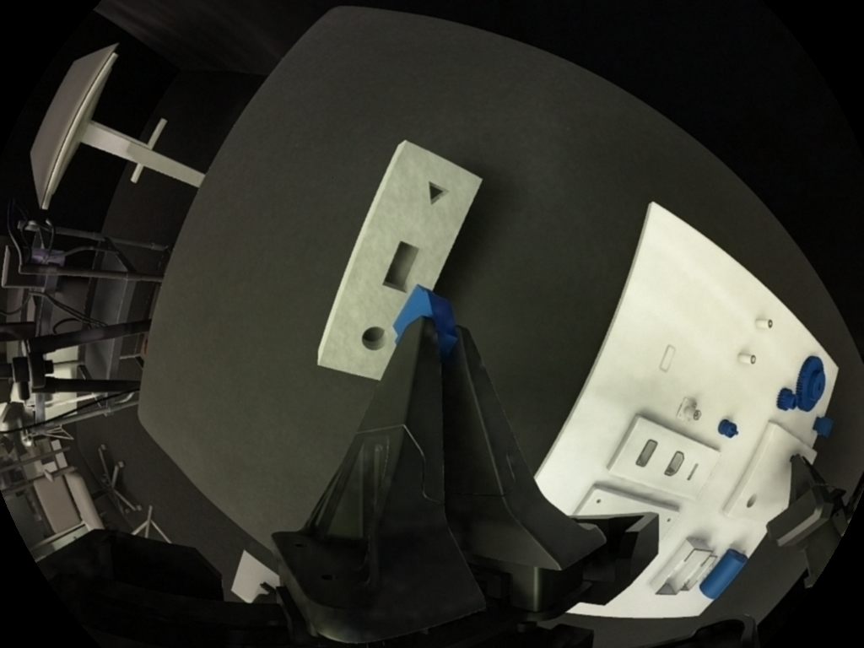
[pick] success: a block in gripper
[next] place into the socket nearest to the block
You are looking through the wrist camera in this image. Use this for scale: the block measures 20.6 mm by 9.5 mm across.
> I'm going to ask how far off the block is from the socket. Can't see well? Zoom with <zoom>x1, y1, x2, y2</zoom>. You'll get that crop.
<zoom>280, 190, 470, 380</zoom>
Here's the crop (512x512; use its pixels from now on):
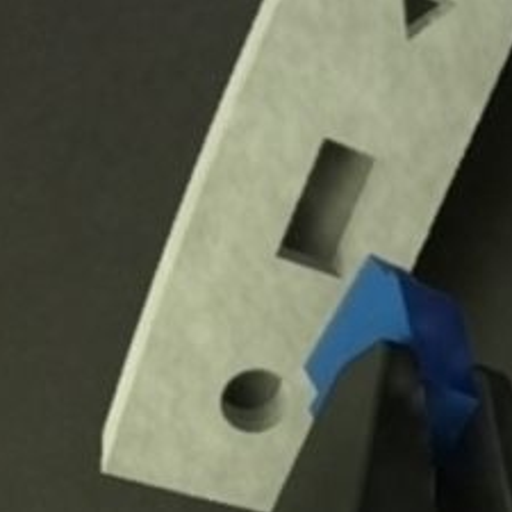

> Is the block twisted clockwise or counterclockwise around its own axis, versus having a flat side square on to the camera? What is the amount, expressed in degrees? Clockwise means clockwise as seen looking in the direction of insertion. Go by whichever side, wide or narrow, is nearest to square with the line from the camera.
Counterclockwise, 28.0 deg

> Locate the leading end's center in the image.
(355, 319)

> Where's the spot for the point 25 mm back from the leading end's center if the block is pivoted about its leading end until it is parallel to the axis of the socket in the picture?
(409, 399)

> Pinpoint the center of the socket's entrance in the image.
(333, 209)

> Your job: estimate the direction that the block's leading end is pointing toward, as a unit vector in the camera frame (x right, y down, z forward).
[-0.37, -0.49, 0.79]

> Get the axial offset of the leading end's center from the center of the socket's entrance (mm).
65.6 mm

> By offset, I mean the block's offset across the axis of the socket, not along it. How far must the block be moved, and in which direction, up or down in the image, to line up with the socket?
1.2 mm down

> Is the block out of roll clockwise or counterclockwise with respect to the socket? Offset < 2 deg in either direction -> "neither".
Clockwise

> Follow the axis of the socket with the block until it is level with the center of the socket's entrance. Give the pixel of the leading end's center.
(281, 208)

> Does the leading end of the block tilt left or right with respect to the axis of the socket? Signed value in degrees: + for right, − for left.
-5.0

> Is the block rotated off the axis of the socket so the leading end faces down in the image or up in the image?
Up

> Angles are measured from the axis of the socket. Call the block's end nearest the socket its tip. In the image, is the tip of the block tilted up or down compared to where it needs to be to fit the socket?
up

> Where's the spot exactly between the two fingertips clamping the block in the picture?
(409, 366)

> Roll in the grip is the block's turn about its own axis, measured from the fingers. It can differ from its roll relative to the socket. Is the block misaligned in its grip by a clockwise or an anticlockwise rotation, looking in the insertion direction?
Clockwise

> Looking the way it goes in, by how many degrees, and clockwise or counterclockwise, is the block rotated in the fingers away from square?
It's rotated 5.2° clockwise away from square.

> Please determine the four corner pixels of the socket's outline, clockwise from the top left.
(324, 137), (392, 164), (342, 279), (275, 256)
